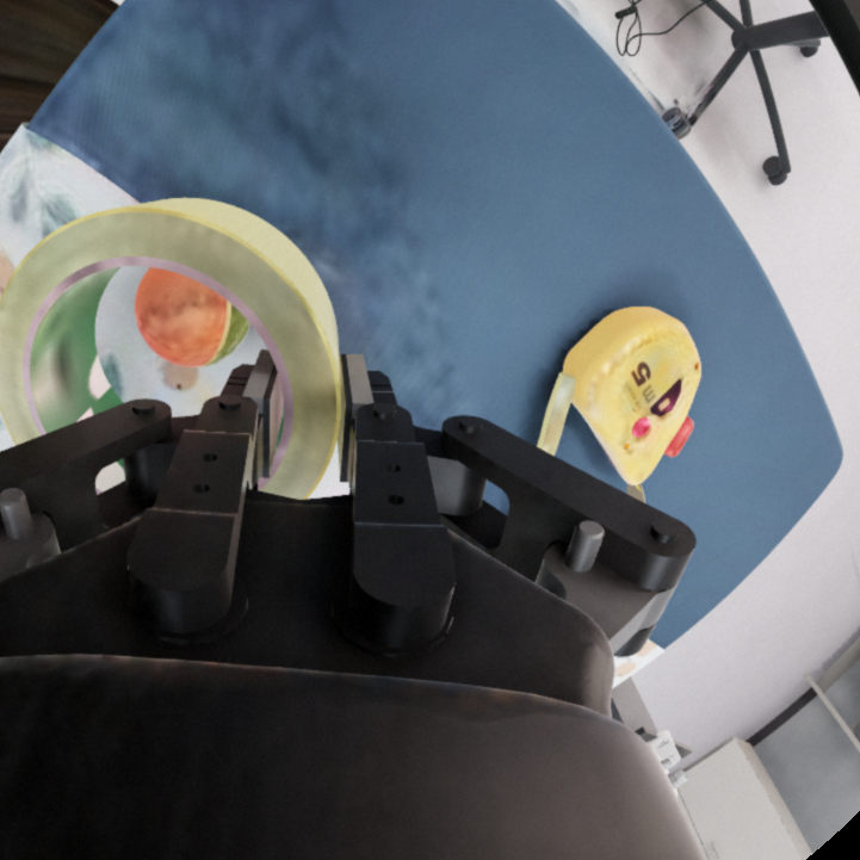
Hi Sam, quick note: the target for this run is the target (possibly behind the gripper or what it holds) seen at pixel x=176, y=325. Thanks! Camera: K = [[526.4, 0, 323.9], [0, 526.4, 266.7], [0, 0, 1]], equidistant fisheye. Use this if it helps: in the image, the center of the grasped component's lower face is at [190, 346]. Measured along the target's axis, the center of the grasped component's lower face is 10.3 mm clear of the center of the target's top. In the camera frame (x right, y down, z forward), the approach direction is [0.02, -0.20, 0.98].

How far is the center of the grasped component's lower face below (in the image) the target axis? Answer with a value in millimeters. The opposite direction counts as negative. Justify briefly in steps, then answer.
Leading end at [190, 346], target at [176, 325]
Gap along the axis ≈ 10.3 mm
Pushed straight on, it lands at [197, 337]
Its miss has a component of 10.9 px down in the image
Scale that way ≈ 2.57 px/mm
Offset = 10.9 / 2.57 = 4.2 mm
Final answer: 4.2
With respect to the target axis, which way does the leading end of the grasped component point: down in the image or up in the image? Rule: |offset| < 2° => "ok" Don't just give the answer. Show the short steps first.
Leading end at [190, 346]
30 mm back along its center line: [165, 378]
If it were straight, that would be at [165, 380]
The difference has a component of 2.1 px up in the image
At about 3.07 px/mm, that's 2.1 / 3.07 = 0.7 mm
Its back end leans asin(0.7 / 30) = 1° that way, so its leading end points down in the image
Final answer: ok
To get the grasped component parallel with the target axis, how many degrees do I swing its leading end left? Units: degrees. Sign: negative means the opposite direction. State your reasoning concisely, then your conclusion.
Leading end at [190, 346]
30 mm back along its center line: [165, 378]
If it were straight, that would be at [165, 380]
The difference has a component of 0.5 px right
At about 3.14 px/mm, that's 0.5 / 3.14 = 0.2 mm
Its back end leans asin(0.2 / 30) = 0° that way
Final answer: 0
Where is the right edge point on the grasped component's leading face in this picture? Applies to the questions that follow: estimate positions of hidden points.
[338, 349]
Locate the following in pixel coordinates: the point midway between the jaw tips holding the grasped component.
[310, 392]
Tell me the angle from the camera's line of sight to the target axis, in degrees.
25°
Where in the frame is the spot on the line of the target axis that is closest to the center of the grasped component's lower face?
[168, 334]
